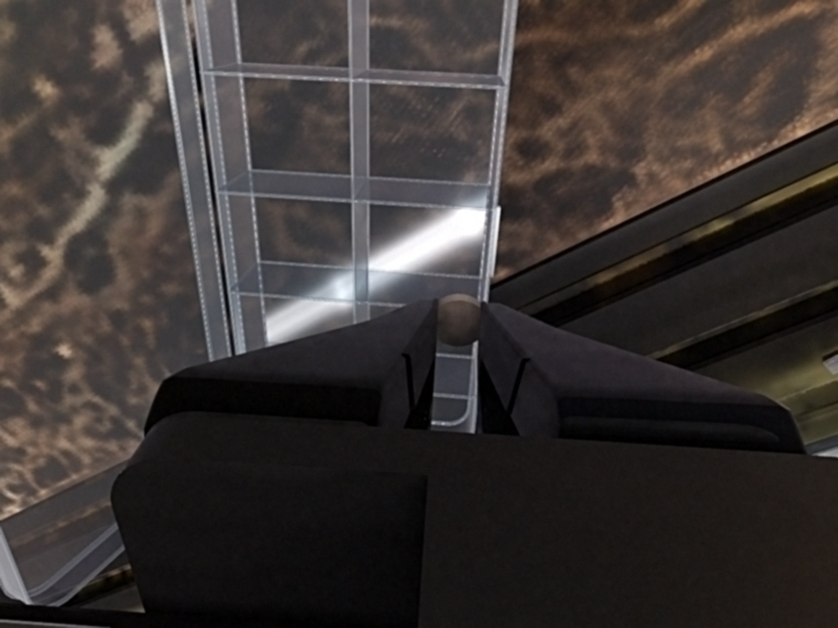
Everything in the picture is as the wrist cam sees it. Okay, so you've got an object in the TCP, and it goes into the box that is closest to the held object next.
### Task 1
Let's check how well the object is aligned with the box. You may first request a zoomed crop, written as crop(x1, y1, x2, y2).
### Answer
crop(240, 20, 630, 410)
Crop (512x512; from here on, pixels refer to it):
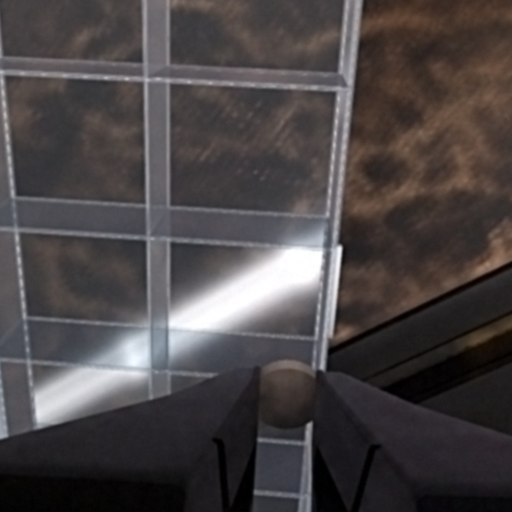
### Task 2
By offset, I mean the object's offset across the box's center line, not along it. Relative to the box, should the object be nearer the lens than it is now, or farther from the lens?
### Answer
Nearer
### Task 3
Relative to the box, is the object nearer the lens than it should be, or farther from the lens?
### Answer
Farther
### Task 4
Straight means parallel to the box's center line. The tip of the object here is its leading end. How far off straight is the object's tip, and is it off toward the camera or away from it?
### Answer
7°, toward the camera
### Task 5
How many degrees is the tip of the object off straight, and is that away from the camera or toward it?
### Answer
7°, toward the camera
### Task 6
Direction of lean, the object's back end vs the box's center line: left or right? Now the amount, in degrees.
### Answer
Right, 4°
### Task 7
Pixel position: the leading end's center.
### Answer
(286, 386)
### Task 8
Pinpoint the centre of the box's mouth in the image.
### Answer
(236, 312)
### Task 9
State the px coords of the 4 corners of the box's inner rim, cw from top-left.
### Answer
(150, 240), (330, 251), (317, 380), (152, 368)
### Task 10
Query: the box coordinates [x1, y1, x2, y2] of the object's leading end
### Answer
[250, 356, 323, 415]
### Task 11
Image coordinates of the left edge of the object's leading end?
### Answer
(250, 382)
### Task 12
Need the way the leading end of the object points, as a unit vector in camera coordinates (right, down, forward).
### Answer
[0.04, -0.57, 0.82]
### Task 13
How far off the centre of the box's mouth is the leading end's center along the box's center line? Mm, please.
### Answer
11.2 mm
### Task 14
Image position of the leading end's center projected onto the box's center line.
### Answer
(230, 339)
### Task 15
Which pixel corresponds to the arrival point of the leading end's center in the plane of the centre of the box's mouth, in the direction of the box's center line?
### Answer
(288, 357)
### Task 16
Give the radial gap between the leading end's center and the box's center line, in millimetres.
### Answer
12.3 mm
